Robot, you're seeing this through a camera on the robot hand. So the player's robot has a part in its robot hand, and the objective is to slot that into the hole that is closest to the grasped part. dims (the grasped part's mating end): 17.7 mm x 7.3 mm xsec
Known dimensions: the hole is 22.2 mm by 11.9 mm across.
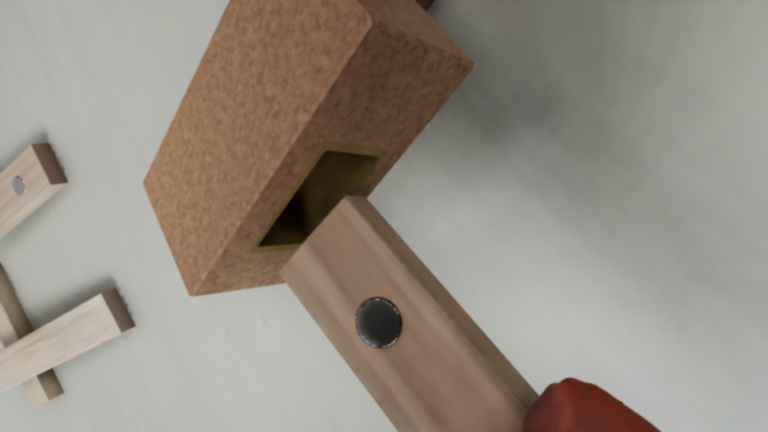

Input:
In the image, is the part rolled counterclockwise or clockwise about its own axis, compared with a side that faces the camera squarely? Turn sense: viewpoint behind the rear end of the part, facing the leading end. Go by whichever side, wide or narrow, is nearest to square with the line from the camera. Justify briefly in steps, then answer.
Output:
Across its leading end, its midline runs from (288, 268) to (355, 195)
Square to the camera, that would run from (278, 267) to (362, 199)
So it's rolled about 25° counterclockwise
=> Counterclockwise
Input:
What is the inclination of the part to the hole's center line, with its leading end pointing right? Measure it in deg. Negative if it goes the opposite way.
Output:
-8
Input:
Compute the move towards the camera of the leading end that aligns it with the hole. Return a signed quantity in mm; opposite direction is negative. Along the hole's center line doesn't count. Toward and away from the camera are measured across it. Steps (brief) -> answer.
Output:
Leading end at (321, 233), hole at (317, 202)
Gap along the axis ≈ 4.0 mm
Pushed straight in, it lands at (310, 215)
Its miss has a component of 7.3 px away from the camera
Scale that way ≈ 3.0 px/mm
Offset = 7.3 / 3.0 = 2.4 mm
=> 2.4
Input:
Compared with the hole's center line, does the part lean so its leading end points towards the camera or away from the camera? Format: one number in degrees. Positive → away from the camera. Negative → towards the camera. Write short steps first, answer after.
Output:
If it were straight, the part would be seen about 63° from end-on
It's seen about 70° from end-on
Its rear end leans 70 - 63 = 7° away from the camera, so its leading end points towards the camera
=> -7
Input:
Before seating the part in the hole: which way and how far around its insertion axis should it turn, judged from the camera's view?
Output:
counterclockwise 13°
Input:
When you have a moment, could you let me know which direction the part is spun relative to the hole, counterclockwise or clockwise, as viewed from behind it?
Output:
Clockwise
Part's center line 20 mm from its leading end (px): (399, 328)
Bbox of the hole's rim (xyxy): [257, 150, 379, 246]
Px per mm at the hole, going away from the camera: 3.1
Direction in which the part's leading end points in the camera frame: [-0.63, -0.72, 0.29]
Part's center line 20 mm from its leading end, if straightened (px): (382, 337)
